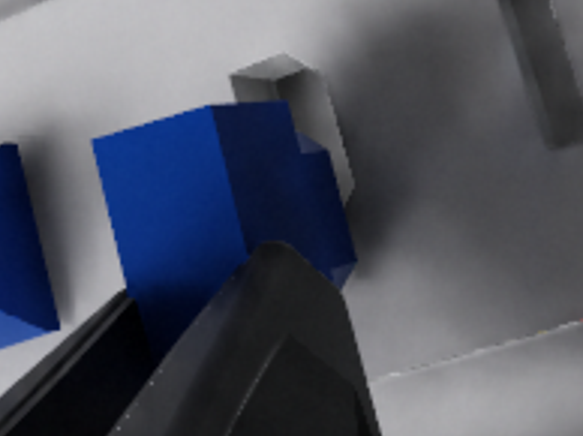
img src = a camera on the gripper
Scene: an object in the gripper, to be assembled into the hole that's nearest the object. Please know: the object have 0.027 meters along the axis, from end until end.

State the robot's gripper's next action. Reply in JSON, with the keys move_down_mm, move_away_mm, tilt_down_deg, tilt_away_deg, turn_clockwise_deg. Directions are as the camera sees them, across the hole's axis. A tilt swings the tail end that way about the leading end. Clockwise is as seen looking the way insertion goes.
{"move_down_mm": -7.0, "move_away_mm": 2.3, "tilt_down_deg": -4, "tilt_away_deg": 3, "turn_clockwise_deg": 0}

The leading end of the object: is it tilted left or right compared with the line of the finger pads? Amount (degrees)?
1° right
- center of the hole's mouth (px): [294, 144]
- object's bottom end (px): [304, 215]
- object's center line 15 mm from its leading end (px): [239, 230]
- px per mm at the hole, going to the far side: 8.9
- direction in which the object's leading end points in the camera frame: [0.40, 0.02, 0.92]
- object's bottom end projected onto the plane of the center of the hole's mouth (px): [314, 214]
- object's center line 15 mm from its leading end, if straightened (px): [232, 218]
